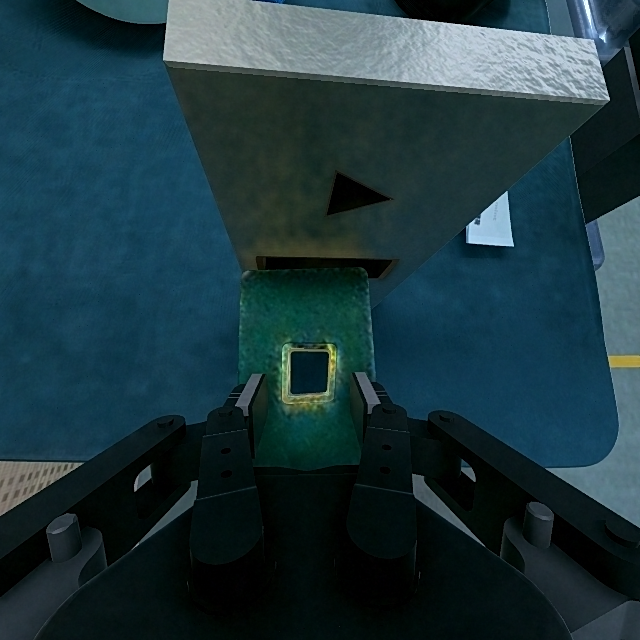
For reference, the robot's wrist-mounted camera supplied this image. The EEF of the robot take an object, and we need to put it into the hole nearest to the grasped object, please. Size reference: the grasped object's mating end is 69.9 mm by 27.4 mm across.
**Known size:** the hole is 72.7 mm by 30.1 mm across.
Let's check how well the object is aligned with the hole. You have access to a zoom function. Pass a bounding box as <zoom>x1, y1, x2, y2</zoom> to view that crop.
<zoom>120, 190, 460, 530</zoom>
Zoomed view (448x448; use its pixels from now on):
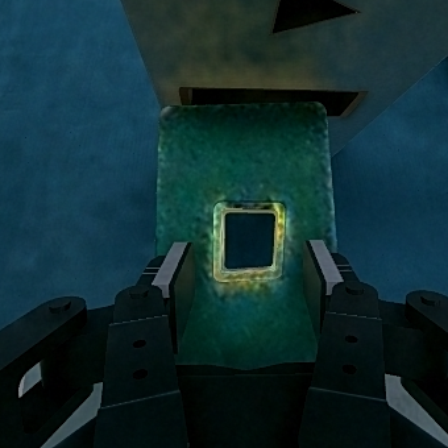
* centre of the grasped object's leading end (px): (244, 111)
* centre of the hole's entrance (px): (271, 103)
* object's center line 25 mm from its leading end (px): (245, 167)
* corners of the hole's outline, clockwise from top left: (187, 88), (360, 92), (339, 116), (191, 114)
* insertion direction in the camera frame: [-0.03, -0.98, 0.21]
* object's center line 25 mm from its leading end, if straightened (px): (245, 166)
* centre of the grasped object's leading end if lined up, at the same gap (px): (271, 112)
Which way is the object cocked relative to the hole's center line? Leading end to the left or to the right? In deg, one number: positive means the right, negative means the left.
0
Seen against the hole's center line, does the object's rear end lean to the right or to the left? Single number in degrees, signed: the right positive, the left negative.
0
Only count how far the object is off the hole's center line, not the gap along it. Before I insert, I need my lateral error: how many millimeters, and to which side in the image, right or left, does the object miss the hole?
12.2 mm, left
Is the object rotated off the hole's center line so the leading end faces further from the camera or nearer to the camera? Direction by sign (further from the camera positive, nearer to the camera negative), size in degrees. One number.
-3
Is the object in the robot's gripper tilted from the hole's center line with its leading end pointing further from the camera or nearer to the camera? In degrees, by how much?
3° nearer
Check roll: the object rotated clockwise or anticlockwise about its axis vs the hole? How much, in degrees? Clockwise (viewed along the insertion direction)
5° anticlockwise
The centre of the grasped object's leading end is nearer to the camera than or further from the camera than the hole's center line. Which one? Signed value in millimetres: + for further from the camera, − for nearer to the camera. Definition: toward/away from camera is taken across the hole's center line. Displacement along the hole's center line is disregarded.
-2.2
